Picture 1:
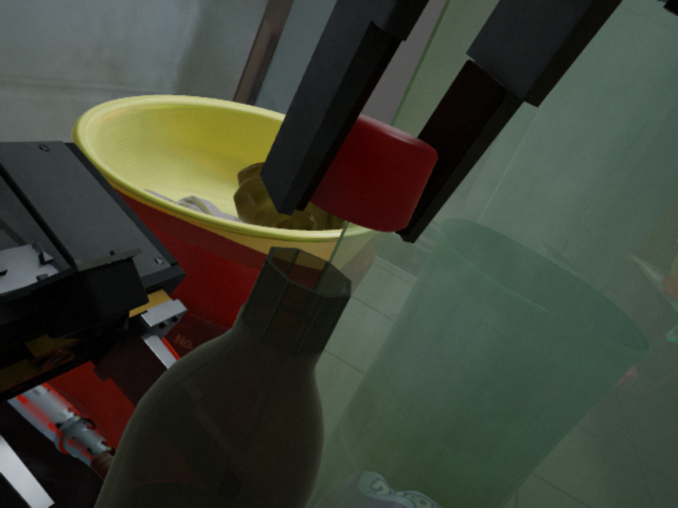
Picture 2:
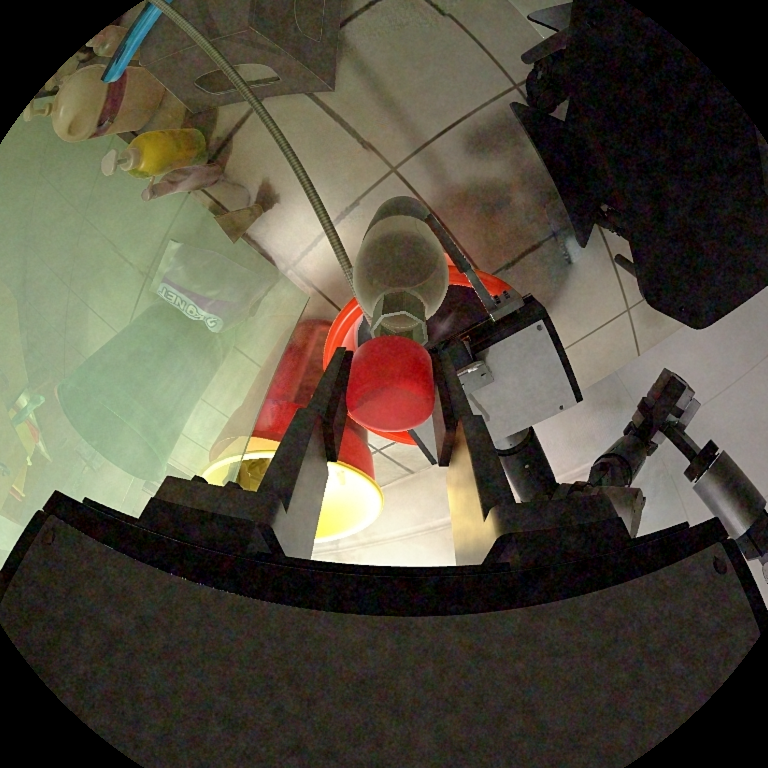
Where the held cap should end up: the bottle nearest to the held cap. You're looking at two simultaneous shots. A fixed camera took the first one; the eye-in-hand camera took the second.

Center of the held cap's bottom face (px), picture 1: (348, 208)
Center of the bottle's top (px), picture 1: (310, 270)
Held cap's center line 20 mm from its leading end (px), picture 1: (378, 136)
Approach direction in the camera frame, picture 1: [-0.41, 0.84, 0.35]
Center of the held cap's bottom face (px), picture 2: (392, 363)
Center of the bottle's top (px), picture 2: (399, 336)
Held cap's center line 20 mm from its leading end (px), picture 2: (390, 403)
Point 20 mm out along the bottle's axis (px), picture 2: (398, 364)
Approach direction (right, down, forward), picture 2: [0.05, -0.67, 0.74]
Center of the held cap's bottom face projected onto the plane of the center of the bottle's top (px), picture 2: (393, 336)
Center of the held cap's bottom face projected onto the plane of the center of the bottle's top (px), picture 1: (318, 271)
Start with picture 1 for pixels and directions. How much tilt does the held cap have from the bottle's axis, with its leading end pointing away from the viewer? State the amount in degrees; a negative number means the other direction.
-4
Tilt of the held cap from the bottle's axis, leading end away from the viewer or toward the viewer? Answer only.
Toward
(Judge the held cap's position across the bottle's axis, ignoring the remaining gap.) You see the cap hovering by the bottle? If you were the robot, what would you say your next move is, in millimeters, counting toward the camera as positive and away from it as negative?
+1.9 mm
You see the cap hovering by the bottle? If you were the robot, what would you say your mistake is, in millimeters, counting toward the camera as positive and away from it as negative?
-1.9 mm
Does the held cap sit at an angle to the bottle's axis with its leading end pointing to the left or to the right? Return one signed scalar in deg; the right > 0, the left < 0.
+3
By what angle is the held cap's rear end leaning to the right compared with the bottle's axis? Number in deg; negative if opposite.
-3
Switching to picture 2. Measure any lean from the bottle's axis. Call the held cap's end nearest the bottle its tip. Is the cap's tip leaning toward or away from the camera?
It's leaning toward the camera.
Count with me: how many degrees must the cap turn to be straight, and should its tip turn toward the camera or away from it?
5 degrees, away from the camera.
